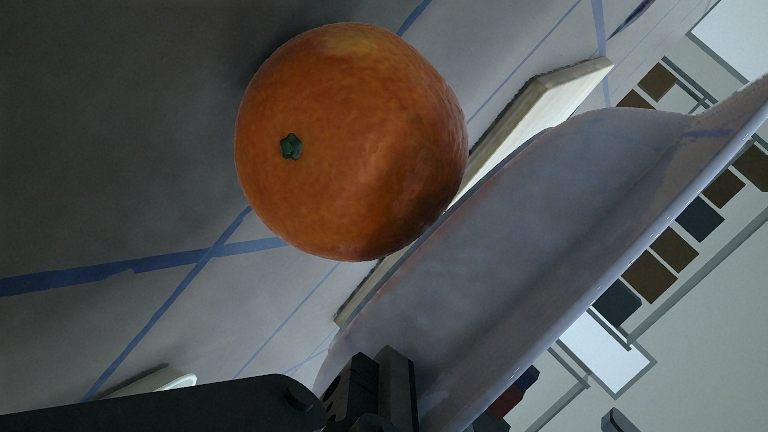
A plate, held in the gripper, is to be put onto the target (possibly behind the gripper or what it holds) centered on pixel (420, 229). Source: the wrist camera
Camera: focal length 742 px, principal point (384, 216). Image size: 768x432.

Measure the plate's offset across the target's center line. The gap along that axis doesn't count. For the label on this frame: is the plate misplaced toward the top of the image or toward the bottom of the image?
Top
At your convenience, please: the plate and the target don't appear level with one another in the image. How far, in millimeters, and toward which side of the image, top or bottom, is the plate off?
Toward the top, 2 mm
